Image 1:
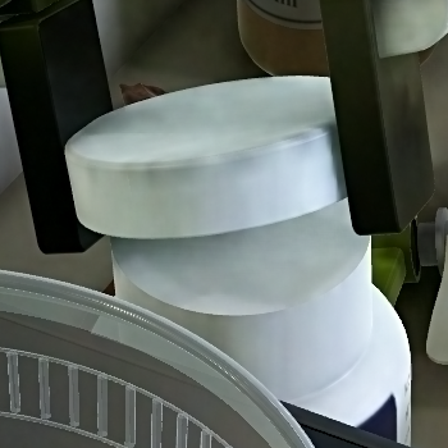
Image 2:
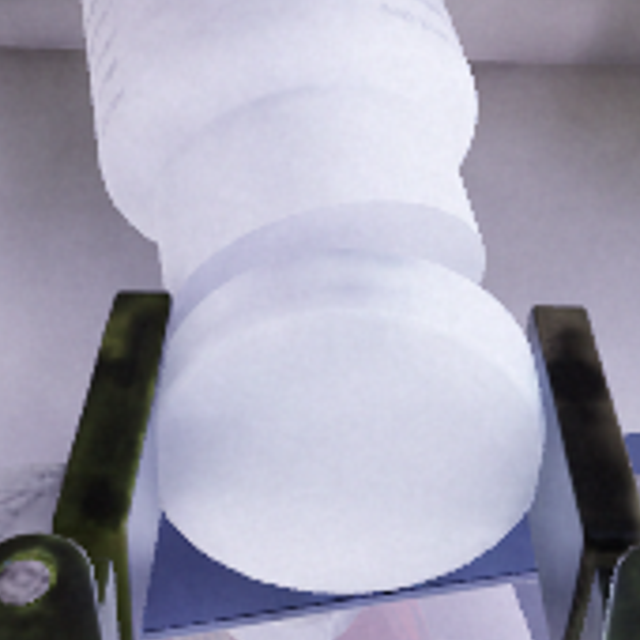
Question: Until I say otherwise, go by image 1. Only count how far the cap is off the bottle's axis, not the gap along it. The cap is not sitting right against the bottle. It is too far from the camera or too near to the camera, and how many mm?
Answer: Too near to the camera, by 4 mm.

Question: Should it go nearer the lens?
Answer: No

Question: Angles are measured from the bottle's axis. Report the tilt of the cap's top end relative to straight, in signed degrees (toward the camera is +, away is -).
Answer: -22°

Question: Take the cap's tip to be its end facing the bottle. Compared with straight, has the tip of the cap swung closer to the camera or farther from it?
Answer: closer

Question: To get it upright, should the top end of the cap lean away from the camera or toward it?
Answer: toward

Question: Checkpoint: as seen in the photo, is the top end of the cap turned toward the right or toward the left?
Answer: left

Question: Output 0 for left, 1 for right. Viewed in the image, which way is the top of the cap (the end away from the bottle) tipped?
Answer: 0

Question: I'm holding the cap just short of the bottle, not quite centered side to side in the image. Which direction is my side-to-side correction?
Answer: Rightward.

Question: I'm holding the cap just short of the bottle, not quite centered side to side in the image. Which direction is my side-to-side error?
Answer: Leftward.

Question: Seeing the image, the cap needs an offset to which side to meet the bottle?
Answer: The right
